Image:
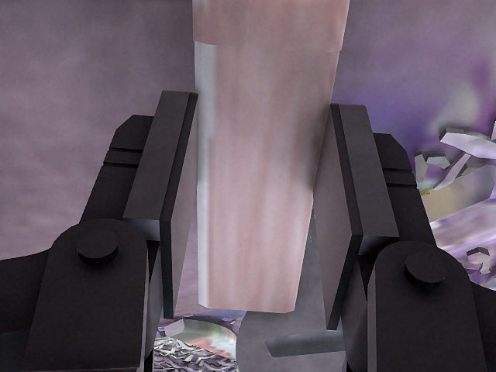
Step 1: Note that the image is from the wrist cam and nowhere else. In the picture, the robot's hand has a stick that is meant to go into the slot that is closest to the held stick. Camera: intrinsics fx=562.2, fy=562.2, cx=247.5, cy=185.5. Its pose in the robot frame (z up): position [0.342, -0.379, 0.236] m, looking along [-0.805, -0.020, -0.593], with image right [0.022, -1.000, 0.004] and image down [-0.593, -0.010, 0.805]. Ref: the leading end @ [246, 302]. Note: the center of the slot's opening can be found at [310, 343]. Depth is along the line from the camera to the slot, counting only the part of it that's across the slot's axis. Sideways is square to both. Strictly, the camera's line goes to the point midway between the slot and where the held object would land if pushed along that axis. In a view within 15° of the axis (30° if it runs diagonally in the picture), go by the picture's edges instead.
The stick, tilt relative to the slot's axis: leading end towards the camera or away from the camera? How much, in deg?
Towards, 6°
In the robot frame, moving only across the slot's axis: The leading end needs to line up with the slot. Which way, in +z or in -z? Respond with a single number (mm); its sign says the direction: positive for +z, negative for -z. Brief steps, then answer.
Move right ≈ 11.5 mm, along [0.22, -0.91, -0.34]
Move away from the camera ≈ -10.2 mm, along [-0.08, 0.33, -0.94]
z: 11.5 × -0.34 + -10.2 × -0.94 = 5.7 mm
Answer: 5.7
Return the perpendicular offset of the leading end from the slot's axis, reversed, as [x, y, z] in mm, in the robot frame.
[3.3, -13.9, 5.7]
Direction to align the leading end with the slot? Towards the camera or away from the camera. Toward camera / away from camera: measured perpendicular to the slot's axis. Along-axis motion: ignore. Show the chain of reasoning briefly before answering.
Leading end at [246, 302], slot at [310, 343]
Gap along the axis ≈ 17.4 mm
Pushed straight in, it lands at [259, 328]
Its miss has a component of 34.8 px away from the camera
Scale that way ≈ 3.4 px/mm
Offset = 34.8 / 3.4 = 10.2 mm
Answer: Towards
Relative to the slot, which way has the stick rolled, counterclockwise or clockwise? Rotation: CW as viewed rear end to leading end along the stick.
Clockwise
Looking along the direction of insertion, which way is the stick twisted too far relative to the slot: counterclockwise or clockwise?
clockwise
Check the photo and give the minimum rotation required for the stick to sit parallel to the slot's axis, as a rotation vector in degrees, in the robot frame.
[3, -11, 15]
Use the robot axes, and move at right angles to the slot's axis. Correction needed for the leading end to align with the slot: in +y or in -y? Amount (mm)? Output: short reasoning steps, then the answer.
Move right ≈ 11.5 mm, along [0.22, -0.91, -0.34]
Move away from the camera ≈ -10.2 mm, along [-0.08, 0.33, -0.94]
y: 11.5 × -0.91 + -10.2 × 0.33 = -13.8 mm
Answer: -y, 13.8 mm
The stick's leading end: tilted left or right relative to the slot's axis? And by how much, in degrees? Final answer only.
Left, 18°
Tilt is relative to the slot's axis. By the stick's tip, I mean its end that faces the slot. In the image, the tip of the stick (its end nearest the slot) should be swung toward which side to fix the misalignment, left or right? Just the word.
right
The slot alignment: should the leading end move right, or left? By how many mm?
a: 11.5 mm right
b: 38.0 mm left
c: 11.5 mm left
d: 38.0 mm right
a
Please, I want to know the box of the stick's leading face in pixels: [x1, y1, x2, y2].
[199, 292, 294, 313]
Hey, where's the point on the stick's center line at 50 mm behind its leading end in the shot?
[258, 154]
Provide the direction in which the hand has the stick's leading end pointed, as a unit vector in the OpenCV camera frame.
[-0.05, 0.74, 0.67]
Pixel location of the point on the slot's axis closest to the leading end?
[302, 318]
